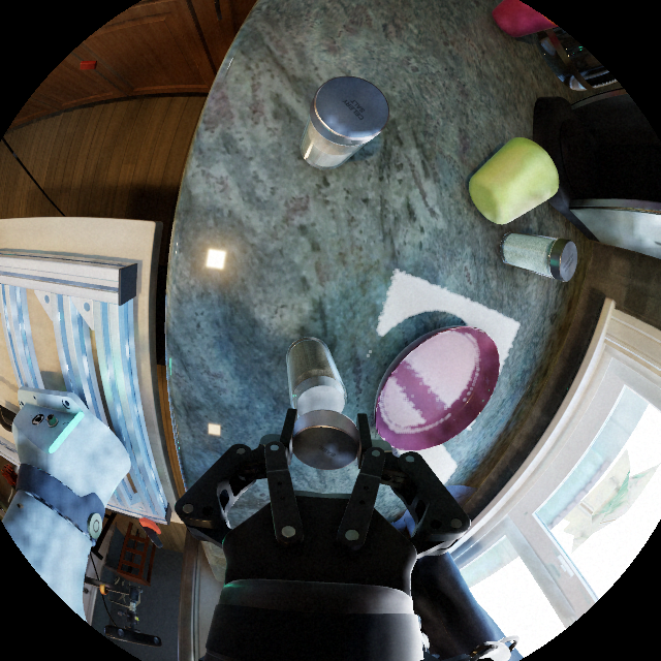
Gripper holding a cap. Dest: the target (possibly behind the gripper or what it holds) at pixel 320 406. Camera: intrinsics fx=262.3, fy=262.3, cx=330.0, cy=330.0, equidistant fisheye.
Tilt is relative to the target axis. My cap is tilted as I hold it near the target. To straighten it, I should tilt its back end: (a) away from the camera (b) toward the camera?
a

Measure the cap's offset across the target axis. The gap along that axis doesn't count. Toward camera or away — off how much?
5.5 mm away from the camera.

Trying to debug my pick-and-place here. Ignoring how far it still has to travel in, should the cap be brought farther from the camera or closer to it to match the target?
Closer

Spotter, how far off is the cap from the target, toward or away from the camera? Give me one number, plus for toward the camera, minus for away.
-5.5 mm

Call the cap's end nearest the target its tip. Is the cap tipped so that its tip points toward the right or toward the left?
Its tip points toward the right.

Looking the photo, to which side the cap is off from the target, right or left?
Left

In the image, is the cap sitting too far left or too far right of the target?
Left
